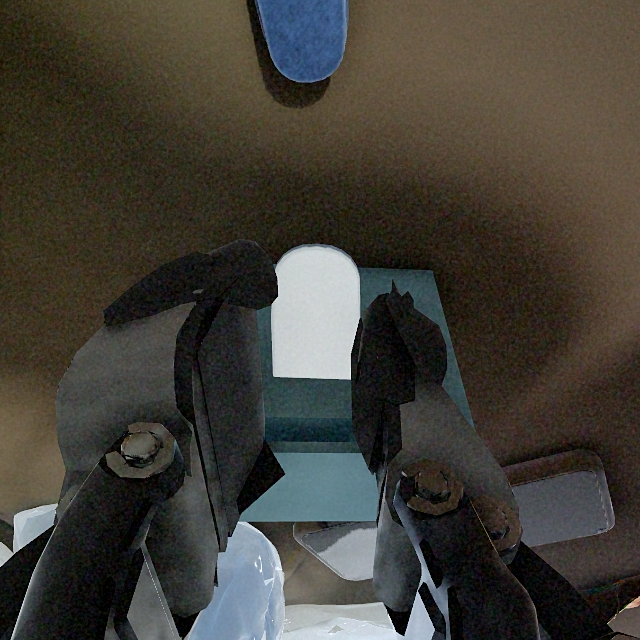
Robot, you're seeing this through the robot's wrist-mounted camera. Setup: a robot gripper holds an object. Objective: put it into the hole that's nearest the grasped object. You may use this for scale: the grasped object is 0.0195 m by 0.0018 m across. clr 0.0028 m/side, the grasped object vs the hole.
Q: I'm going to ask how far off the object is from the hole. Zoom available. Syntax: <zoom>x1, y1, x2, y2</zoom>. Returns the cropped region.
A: <zoom>180, 170, 510, 500</zoom>
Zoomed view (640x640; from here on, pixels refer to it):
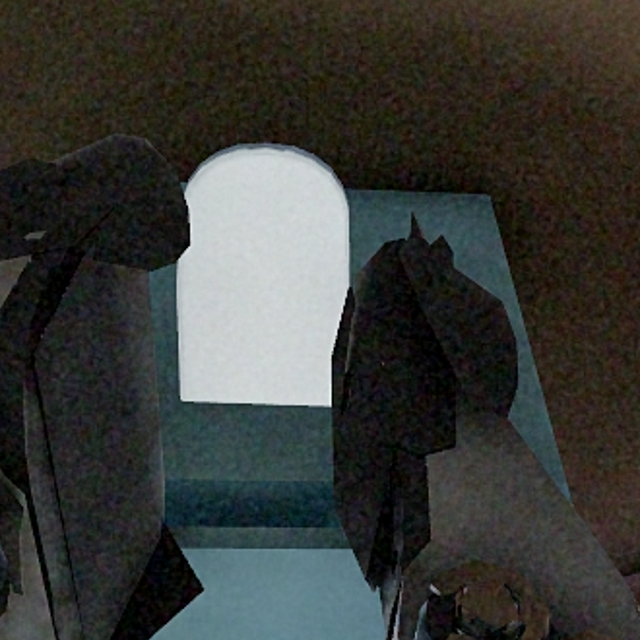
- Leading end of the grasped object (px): (260, 399)
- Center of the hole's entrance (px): (248, 503)
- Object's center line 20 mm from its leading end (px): (263, 274)
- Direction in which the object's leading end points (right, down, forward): [-0.02, 0.75, 0.66]
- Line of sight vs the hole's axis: 34.1°
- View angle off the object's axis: 43.2°
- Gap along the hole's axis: 22.7 mm
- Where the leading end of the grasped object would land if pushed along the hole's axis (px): (245, 505)
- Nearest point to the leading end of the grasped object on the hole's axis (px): (263, 398)
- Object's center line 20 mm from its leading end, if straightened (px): (277, 284)
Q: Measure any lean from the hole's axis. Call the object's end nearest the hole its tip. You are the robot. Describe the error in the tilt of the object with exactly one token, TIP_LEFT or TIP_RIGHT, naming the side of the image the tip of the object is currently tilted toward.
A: TIP_RIGHT
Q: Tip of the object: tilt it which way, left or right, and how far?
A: 4.8° to the left
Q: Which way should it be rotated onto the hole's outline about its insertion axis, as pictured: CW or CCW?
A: CCW
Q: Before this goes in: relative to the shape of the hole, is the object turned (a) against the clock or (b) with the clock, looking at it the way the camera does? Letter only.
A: b
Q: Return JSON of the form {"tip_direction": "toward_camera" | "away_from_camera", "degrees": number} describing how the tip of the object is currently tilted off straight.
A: {"tip_direction": "toward_camera", "degrees": 3.9}
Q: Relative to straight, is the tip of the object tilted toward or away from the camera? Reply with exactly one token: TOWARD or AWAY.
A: TOWARD
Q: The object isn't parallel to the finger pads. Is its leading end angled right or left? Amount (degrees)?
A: 0.6° left
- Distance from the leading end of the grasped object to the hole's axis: 0.4 mm
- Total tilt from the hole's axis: 6.2°
